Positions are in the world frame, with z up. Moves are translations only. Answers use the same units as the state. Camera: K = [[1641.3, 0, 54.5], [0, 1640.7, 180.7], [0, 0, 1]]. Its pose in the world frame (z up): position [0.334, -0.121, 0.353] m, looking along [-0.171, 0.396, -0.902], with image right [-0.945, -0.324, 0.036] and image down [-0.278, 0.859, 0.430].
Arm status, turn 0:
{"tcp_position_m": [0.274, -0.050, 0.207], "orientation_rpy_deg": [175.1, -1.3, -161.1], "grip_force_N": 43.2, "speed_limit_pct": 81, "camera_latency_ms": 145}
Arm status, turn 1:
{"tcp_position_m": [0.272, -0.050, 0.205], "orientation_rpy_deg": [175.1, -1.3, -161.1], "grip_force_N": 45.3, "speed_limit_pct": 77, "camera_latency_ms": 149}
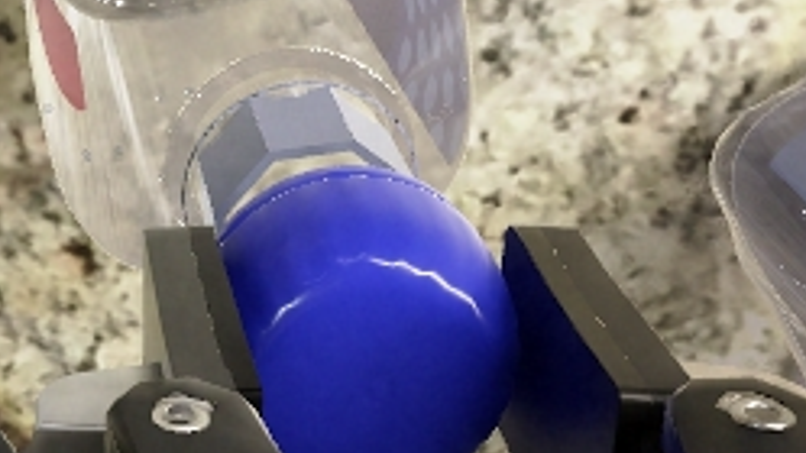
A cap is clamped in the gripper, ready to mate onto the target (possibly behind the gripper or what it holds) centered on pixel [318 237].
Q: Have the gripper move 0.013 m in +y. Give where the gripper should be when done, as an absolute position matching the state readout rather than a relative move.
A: [0.272, -0.037, 0.205]
